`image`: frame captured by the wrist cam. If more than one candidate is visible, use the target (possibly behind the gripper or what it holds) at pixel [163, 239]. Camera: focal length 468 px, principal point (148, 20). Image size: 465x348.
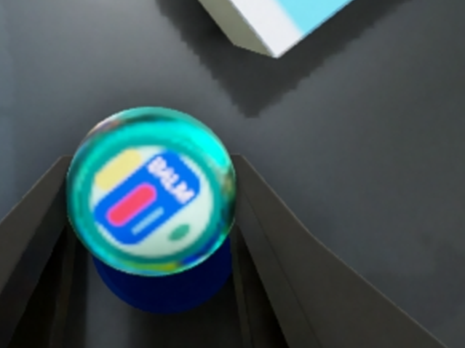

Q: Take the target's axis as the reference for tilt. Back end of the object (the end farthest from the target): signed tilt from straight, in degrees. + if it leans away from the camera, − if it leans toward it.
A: 11°
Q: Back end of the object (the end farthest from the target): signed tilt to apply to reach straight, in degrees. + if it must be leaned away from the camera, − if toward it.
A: -11°
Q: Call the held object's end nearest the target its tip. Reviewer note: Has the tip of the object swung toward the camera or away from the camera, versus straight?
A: The tip has swung 11° toward the camera.
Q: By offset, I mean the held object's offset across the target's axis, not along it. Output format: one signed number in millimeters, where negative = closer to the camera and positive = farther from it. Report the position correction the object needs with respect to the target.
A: 15
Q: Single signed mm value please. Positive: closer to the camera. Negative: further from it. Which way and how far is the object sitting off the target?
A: 15
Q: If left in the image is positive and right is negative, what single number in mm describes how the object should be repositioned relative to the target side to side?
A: -3 mm
